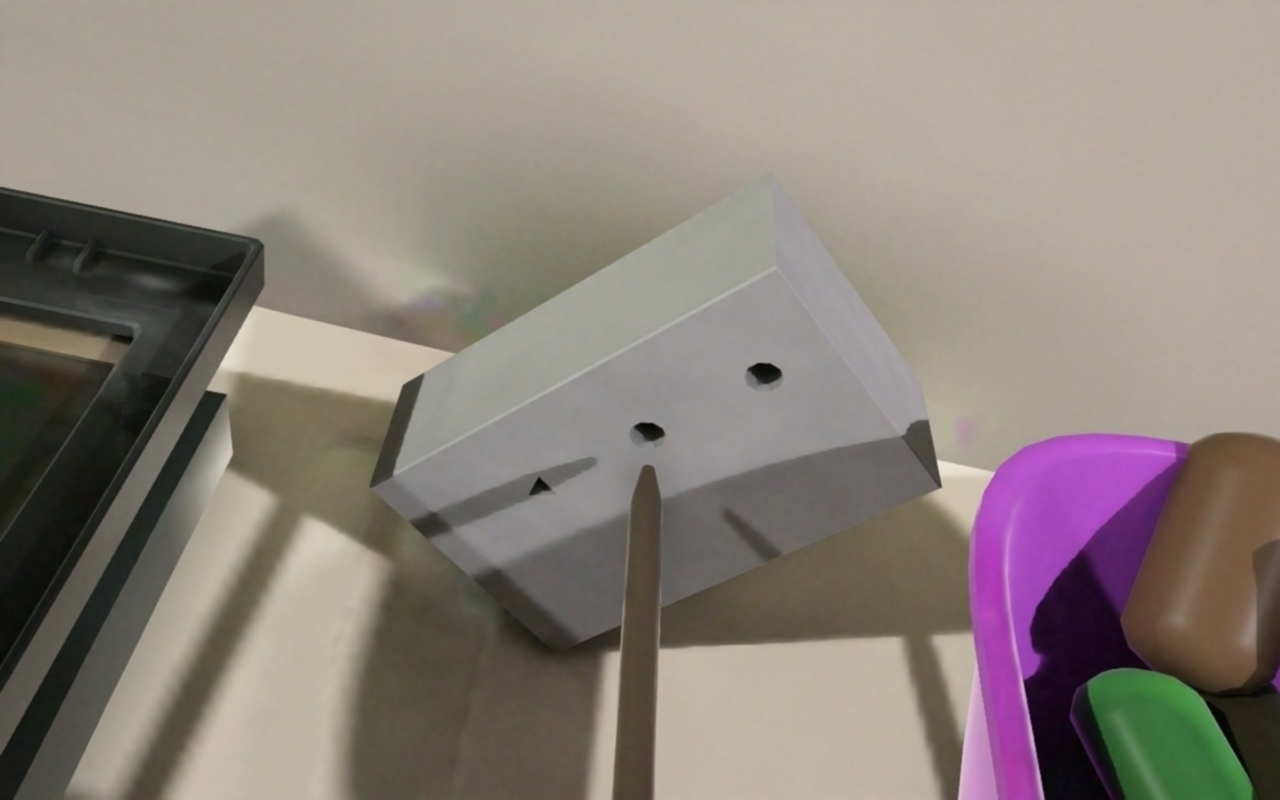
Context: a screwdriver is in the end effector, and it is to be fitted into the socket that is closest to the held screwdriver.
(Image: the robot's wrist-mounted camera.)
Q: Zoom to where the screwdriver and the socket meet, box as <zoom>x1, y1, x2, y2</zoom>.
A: <zoom>580, 400, 770, 590</zoom>
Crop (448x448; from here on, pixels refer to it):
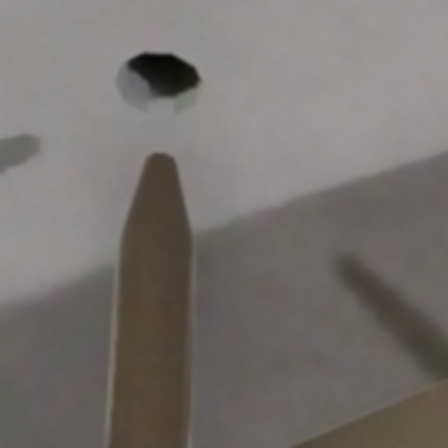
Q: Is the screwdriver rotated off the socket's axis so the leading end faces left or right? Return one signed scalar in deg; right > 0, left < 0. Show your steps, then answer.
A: Leading end at [160, 165]
20 mm back along its center line: [152, 355]
If it were straight, that would be at [145, 370]
The difference has a component of 6.2 px right
At about 15.14 px/mm, that's 6.2 / 15.14 = 0.4 mm
Its rear end leans asin(0.4 / 20) = 1° that way, so its leading end points left
Answer: -1
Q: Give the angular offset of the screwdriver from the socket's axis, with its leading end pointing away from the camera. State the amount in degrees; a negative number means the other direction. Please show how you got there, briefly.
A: Leading end at [160, 165]
20 mm back along its center line: [152, 355]
If it were straight, that would be at [145, 370]
The difference has a component of 15.2 px toward the camera
At about 10.46 px/mm, that's 15.2 / 10.46 = 1.5 mm
Its rear end leans asin(1.5 / 20) = 4° that way, so its leading end points away from the camera
Answer: 4
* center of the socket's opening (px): [159, 84]
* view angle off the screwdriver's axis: 39 deg
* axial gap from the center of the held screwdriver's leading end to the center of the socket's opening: 9.0 mm
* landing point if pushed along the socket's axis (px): [166, 83]
